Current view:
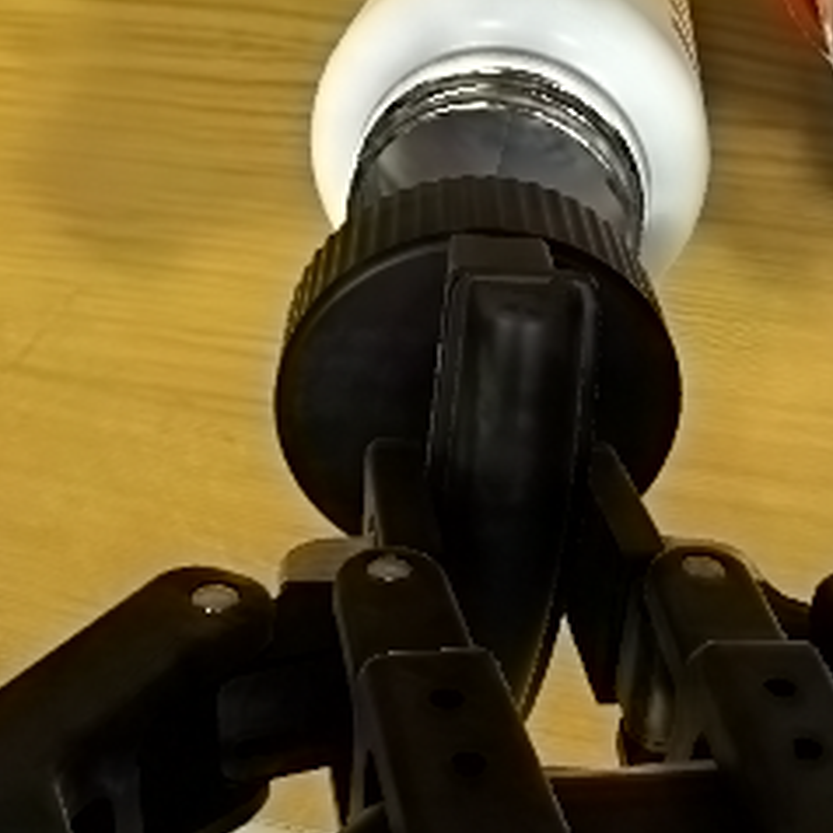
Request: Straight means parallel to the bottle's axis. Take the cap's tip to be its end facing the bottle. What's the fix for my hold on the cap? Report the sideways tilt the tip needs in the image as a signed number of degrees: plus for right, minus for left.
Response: 10°

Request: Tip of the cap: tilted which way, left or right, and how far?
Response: 10° to the left

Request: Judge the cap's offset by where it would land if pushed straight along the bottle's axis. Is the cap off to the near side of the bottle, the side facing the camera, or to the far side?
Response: far

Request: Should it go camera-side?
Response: Yes.

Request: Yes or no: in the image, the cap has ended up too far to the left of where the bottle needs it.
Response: No

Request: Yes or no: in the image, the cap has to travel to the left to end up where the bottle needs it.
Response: Yes

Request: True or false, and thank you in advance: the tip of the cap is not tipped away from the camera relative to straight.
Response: False

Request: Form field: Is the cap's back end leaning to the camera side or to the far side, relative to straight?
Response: The back end leans 4° to the camera side.
